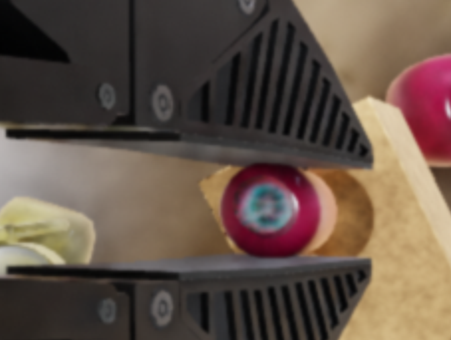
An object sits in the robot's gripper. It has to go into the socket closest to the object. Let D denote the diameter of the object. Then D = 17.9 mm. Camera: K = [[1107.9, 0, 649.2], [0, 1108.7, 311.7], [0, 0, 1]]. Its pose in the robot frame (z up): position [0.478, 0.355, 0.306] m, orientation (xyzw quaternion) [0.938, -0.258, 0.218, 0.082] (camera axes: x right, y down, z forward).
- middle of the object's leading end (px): (292,211)
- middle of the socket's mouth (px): (324,217)
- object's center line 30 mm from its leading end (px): (273,210)
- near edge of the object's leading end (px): (337,212)
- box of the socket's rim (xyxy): [275, 166, 374, 267]
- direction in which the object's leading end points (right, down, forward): [-0.20, -0.08, 0.98]
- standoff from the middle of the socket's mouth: 5.4 mm
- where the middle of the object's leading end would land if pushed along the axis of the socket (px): (301,211)
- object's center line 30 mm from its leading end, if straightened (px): (233,209)

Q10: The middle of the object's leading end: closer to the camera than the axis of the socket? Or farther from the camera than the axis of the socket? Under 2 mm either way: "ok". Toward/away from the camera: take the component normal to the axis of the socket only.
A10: farther

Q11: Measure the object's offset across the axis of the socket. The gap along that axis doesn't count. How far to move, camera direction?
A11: 5.0 mm toward the camera.

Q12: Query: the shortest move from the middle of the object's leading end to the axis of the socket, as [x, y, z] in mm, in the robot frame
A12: [3.2, -3.2, 2.4]

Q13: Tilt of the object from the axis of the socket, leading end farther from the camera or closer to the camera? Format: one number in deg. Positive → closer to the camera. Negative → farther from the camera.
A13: -13

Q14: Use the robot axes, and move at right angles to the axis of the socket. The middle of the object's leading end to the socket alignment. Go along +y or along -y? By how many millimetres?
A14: -y, 3.2 mm

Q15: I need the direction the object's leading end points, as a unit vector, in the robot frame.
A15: [0.25, -0.10, -0.96]

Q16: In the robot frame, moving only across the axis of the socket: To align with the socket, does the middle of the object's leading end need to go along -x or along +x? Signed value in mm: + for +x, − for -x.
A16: 3.2
